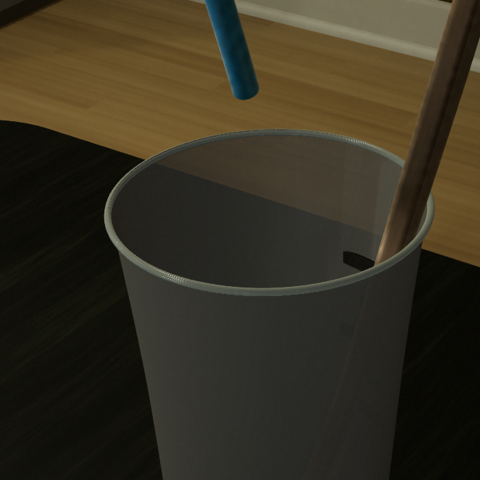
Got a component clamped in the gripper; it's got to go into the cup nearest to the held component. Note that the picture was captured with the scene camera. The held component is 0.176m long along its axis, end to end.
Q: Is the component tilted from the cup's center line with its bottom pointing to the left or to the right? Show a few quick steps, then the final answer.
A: Bottom at [246, 92]
20 mm back along its center line: [229, 33]
If it were straight, that would be at [244, 21]
The difference has a component of 15.6 px to the left
At about 3.97 px/mm, that's 15.6 / 3.97 = 3.9 mm
Its top leans asin(3.9 / 20) = 11° that way, so its bottom points to the right
So: right
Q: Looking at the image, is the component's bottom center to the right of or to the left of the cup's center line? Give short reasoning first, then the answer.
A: Bottom at [246, 92], cup at [268, 201]
Gap along the axis ≈ 53.7 mm
Pushed straight in, it lands at [252, 269]
Its miss has a component of 17.8 px to the left
Scale that way ≈ 3.49 px/mm
Offset = 17.8 / 3.49 = 5.1 mm
So: left
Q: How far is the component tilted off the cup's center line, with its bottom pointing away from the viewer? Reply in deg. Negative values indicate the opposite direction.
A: 15
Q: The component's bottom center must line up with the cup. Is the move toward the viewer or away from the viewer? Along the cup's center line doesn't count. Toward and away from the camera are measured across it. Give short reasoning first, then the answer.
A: Bottom at [246, 92], cup at [268, 201]
Gap along the axis ≈ 53.7 mm
Pushed straight in, it lands at [252, 269]
Its miss has a component of 66.5 px toward the viewer
Scale that way ≈ 1.76 px/mm
Offset = 66.5 / 1.76 = 37.8 mm
So: away
